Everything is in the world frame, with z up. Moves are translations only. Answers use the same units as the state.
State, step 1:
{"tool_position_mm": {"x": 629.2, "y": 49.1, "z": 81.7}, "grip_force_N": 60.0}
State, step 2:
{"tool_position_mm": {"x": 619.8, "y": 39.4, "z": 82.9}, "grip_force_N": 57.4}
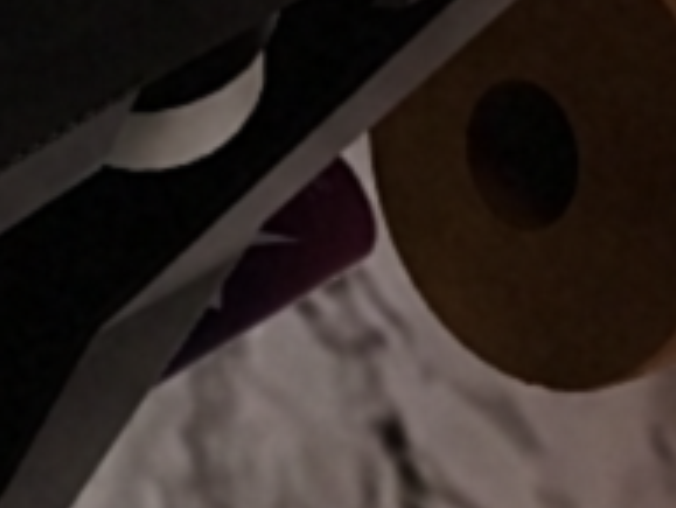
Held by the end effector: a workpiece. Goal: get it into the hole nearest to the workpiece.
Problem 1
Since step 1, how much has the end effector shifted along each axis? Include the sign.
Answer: {"x": -9.4, "y": -9.7, "z": 1.2}

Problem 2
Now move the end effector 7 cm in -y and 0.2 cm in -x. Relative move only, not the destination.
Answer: {"x": -2.0, "y": -70.0, "z": 0.0}
